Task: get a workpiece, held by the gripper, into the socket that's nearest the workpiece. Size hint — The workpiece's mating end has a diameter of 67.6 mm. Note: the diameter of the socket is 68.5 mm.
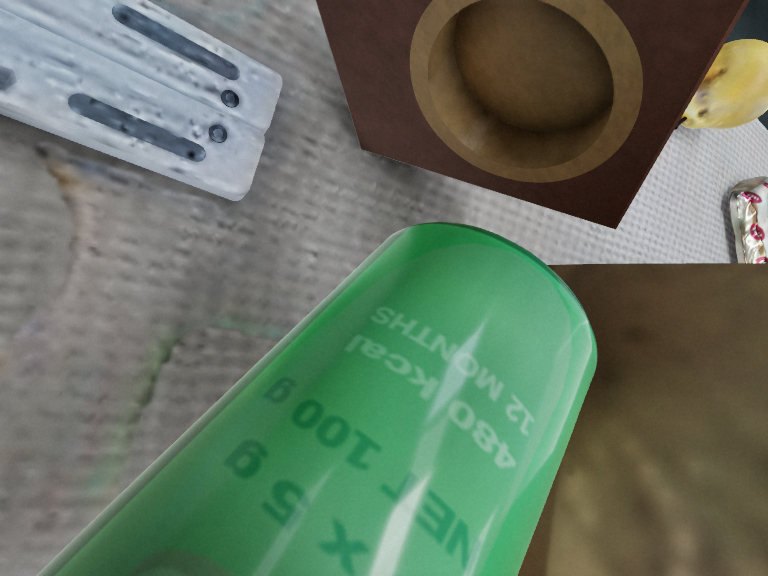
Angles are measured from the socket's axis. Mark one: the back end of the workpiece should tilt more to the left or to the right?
right
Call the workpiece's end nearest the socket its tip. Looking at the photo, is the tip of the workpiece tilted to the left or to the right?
To the right.
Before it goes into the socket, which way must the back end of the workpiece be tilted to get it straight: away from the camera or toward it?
The back end must be tilted 17° away from the camera.
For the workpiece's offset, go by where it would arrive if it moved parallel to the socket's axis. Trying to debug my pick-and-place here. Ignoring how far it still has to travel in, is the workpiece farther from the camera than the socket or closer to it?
Closer
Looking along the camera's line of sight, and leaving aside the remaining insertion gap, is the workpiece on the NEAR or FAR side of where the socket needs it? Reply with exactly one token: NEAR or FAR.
NEAR
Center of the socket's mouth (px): (510, 97)
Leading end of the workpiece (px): (472, 317)
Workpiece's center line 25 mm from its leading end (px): (429, 381)
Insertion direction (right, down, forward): [0.50, -0.81, 0.31]
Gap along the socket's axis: 83.1 mm
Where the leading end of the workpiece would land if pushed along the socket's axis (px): (574, 123)
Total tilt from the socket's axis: 18 degrees
